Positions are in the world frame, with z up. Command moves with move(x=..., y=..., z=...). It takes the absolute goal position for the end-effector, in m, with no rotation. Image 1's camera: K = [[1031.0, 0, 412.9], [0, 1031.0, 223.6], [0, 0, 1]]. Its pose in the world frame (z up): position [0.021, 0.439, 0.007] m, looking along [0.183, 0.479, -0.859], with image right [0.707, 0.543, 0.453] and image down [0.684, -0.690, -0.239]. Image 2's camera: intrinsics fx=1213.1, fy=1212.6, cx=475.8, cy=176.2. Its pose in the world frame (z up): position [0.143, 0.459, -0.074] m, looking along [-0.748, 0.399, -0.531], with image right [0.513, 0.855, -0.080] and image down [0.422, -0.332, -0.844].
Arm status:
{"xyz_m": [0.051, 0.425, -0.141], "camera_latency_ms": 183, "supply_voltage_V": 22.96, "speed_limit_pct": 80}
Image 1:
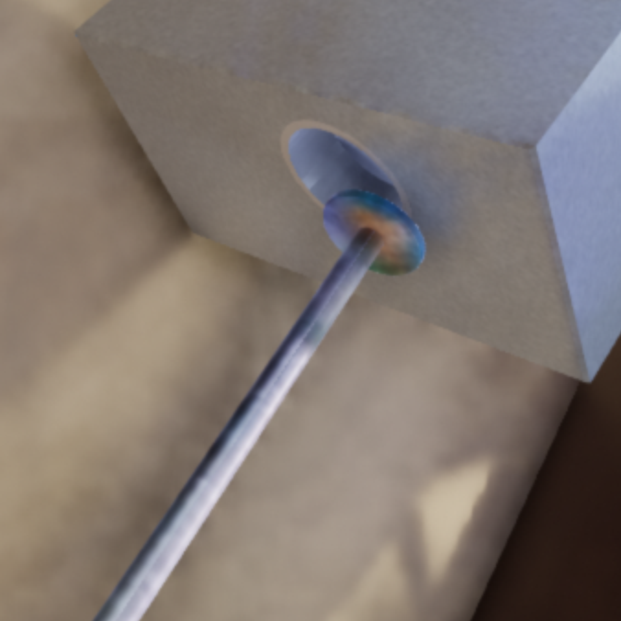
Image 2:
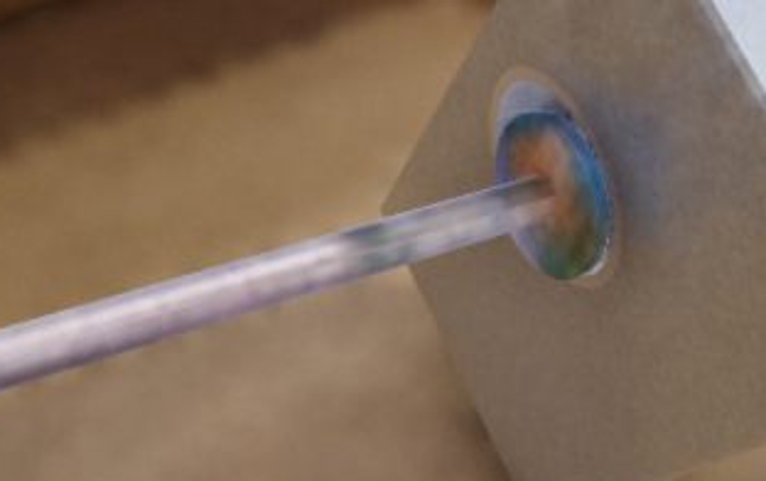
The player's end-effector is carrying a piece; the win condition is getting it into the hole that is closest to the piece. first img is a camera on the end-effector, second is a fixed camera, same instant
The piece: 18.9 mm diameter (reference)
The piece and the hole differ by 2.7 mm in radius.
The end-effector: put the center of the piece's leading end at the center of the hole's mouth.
move(x=0.042, y=0.430, z=-0.146)
